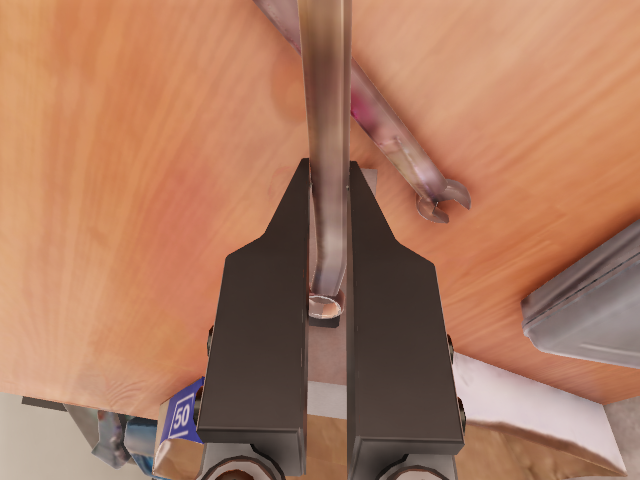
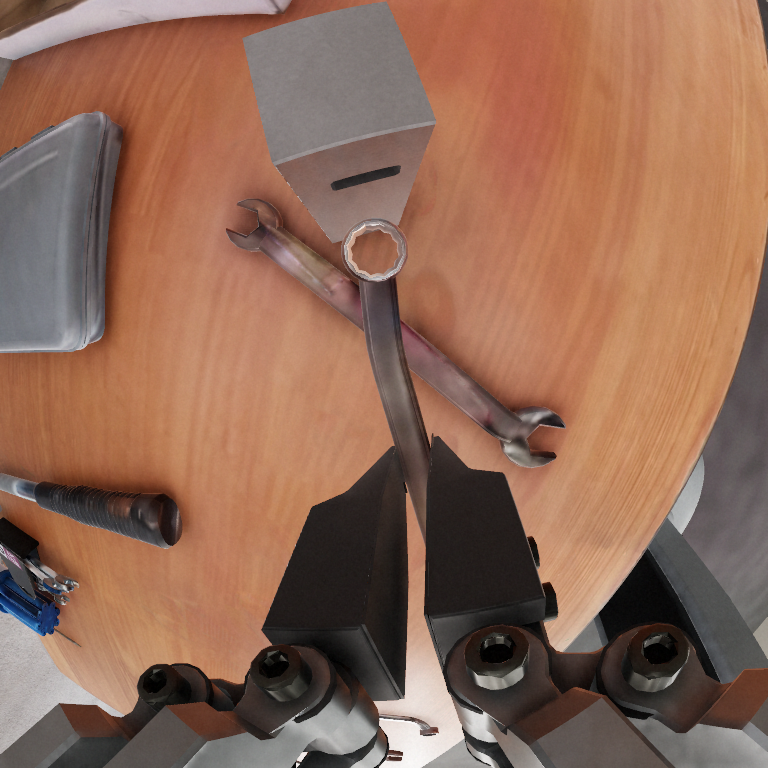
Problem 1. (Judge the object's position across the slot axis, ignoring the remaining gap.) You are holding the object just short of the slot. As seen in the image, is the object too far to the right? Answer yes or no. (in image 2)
No

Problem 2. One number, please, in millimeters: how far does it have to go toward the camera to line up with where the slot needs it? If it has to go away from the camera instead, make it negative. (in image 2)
-4.5 mm

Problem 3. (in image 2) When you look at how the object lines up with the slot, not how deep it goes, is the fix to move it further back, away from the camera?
Yes

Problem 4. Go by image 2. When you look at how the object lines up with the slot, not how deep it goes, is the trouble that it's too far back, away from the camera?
No
